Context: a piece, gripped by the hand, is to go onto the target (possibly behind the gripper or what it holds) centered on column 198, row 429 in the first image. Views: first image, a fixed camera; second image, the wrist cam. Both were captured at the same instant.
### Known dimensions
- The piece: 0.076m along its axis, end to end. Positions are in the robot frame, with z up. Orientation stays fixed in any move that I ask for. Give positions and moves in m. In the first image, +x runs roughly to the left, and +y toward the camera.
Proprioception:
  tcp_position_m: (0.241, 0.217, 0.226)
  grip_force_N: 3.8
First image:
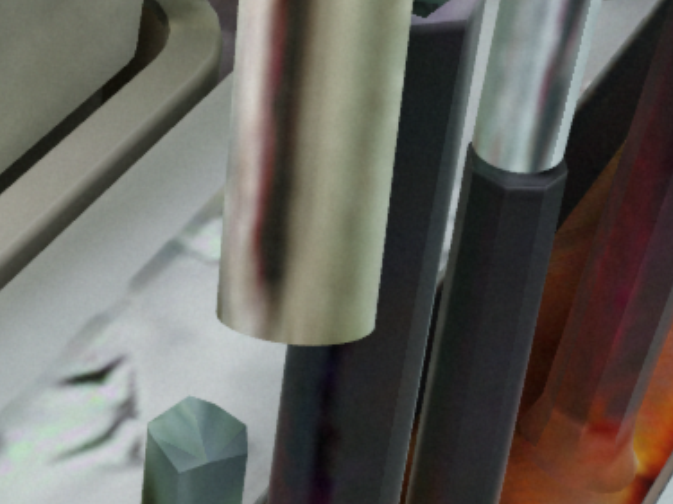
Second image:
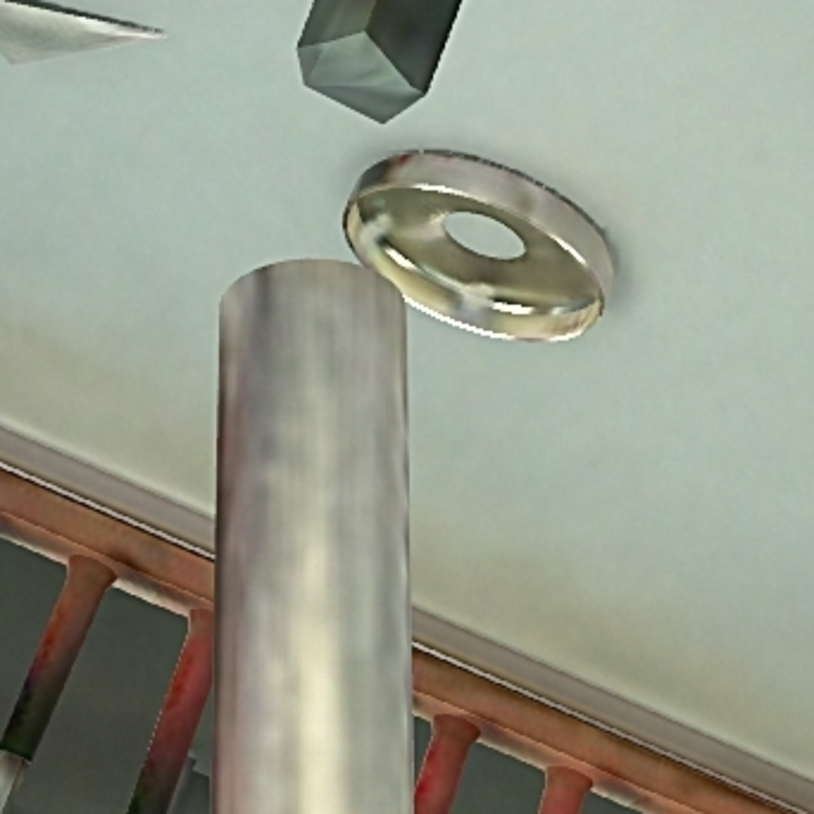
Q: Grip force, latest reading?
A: 3.8 N
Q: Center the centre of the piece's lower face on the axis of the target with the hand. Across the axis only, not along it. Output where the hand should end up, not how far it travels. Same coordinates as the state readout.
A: (0.248, 0.218, 0.226)
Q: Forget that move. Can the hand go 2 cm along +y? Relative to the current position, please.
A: (0.000, 0.020, 0.000)
